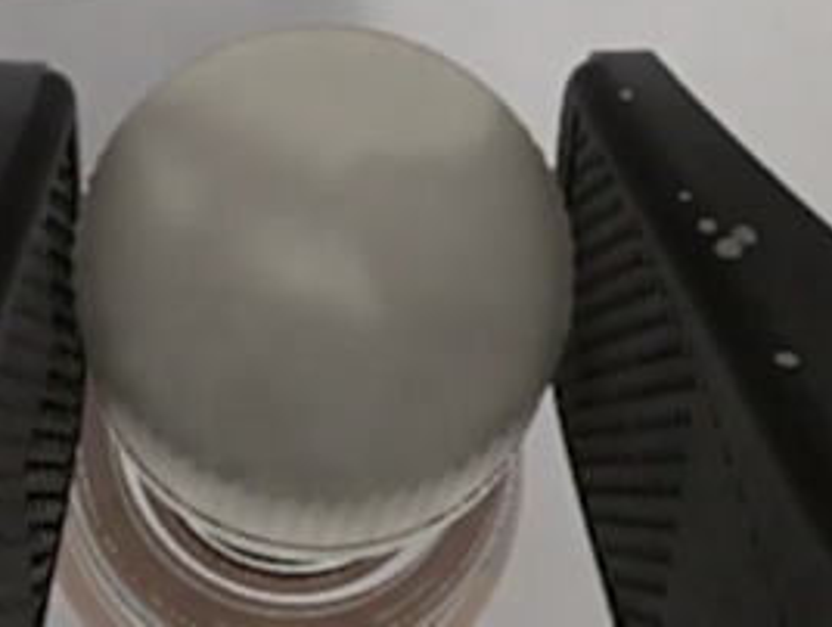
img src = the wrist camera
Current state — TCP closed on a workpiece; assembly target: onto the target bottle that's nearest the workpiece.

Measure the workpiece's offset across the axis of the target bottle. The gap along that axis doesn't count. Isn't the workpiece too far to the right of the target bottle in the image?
Yes
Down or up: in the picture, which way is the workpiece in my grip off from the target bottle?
up
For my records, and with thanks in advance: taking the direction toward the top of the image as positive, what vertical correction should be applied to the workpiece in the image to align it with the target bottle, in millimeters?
-6 mm
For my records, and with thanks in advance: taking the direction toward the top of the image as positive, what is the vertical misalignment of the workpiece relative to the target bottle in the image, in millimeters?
+6 mm
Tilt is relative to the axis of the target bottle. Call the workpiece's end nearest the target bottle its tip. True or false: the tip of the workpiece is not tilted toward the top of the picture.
True
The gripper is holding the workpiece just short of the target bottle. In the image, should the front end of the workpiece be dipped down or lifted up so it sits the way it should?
up
